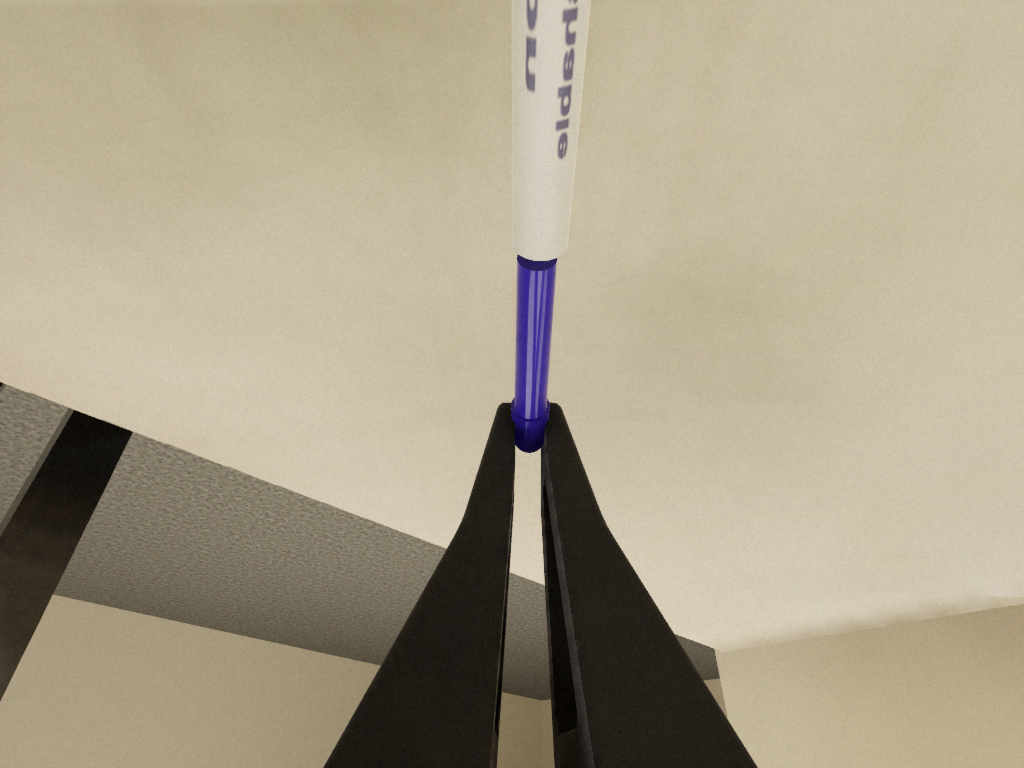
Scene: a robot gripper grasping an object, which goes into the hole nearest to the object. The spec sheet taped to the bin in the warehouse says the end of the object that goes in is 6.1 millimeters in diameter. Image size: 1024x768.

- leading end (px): (537, 258)
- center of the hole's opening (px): (539, 242)
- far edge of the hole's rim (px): (540, 228)
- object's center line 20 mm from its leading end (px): (533, 349)
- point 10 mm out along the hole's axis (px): (537, 293)
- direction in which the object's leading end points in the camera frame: [0.00, -0.63, -0.77]
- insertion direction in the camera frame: [0.00, -0.61, -0.79]
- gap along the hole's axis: 0.0023 m
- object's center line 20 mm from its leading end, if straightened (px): (533, 347)
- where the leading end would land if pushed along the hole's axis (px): (537, 245)

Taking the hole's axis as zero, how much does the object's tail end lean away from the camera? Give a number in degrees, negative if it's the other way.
-1.5

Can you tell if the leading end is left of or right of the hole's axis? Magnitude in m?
0.0003 m left

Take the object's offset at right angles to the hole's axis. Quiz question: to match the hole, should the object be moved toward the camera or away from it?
Away from it

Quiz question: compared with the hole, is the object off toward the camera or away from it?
Toward it
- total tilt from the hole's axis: 1.5 degrees
